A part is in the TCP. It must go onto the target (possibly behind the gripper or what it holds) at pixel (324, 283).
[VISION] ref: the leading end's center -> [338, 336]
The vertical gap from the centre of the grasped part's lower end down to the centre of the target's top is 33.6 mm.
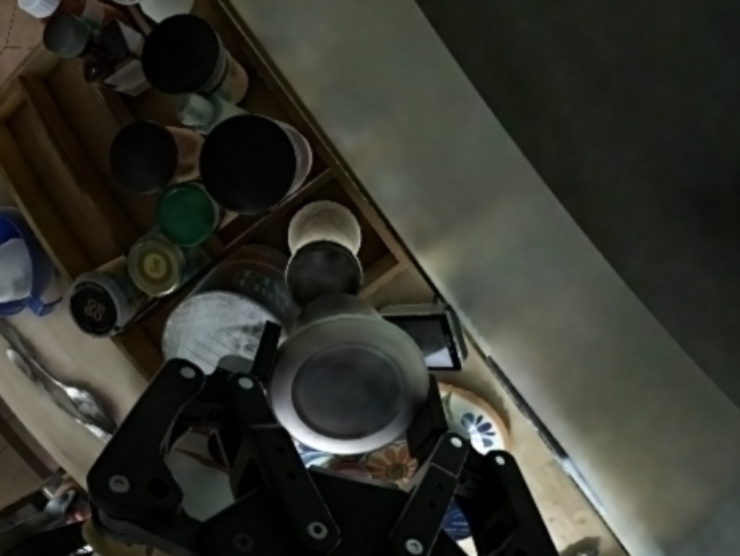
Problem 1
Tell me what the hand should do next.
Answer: Tilt the part's tail end 2.1 deg left and 2.0 deg away from the camera, pivoting on its leading end. Shift the part 6.7 mm left and 18.8 mm toward the camera. Then guide it straight on.
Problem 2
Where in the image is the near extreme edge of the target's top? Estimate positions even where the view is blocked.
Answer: [322, 247]
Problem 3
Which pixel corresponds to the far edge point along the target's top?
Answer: [325, 318]
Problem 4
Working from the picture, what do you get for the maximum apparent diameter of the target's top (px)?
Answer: 74 px
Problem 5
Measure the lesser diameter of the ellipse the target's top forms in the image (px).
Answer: 70 px
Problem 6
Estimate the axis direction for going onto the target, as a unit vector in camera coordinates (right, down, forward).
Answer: [-0.11, -0.11, 0.99]
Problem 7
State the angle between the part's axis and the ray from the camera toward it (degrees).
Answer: 22.4 deg
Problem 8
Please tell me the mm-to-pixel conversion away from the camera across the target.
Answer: 1.6
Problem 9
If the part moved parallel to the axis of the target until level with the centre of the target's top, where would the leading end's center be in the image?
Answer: [336, 313]
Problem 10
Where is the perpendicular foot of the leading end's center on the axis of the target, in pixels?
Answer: [324, 303]
